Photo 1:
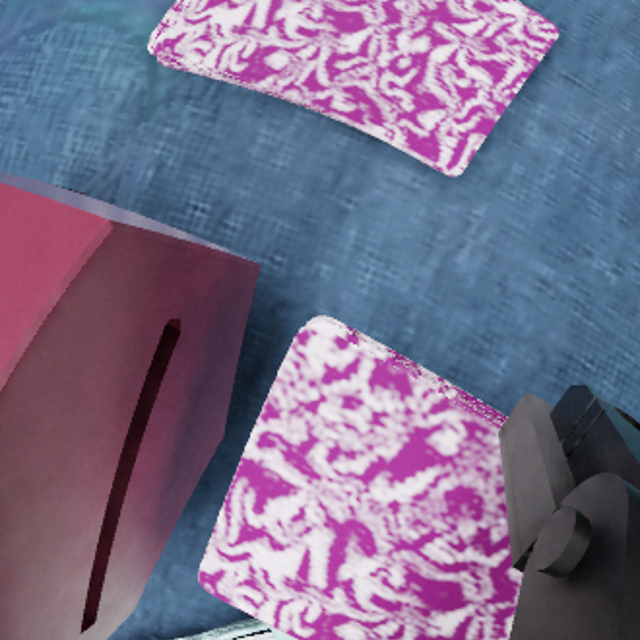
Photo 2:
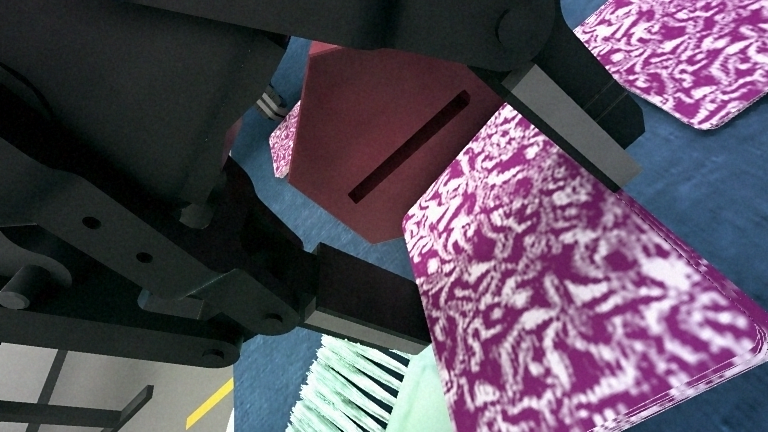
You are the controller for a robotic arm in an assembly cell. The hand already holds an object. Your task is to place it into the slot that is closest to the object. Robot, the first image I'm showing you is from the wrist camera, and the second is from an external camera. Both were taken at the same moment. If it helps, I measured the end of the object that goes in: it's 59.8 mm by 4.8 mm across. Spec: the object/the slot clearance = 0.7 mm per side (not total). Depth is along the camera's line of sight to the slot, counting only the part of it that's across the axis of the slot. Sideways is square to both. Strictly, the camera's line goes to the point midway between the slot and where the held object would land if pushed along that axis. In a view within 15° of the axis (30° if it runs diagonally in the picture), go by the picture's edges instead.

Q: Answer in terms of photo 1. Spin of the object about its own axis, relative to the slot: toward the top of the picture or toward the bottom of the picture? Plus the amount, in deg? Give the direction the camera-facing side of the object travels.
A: down, 12°
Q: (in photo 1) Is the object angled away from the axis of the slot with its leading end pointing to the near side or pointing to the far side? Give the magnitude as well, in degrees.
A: near side, 3°
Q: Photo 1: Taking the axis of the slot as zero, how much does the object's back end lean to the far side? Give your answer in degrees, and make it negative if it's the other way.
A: 3
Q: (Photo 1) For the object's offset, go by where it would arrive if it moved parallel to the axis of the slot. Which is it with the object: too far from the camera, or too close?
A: Too far from the camera, 4.3 mm.
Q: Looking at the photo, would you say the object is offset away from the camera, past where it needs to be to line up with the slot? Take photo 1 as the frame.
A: Yes
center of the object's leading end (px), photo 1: [238, 465]
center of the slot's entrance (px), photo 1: [117, 495]
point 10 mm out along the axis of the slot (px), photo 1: [165, 523]
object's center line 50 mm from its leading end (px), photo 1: [490, 599]
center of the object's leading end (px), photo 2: [453, 167]
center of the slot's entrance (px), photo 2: [405, 150]
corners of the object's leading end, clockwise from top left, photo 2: [505, 99], [514, 106], [410, 224], [400, 219]
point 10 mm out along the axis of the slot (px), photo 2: [410, 162]
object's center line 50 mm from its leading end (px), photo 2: [508, 268]
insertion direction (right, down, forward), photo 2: [-0.11, -0.57, 0.82]
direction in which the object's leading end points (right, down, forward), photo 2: [-0.12, -0.60, 0.79]
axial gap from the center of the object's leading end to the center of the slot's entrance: 15.4 mm
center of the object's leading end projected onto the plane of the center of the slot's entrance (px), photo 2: [443, 149]
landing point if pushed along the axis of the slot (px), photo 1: [164, 426]
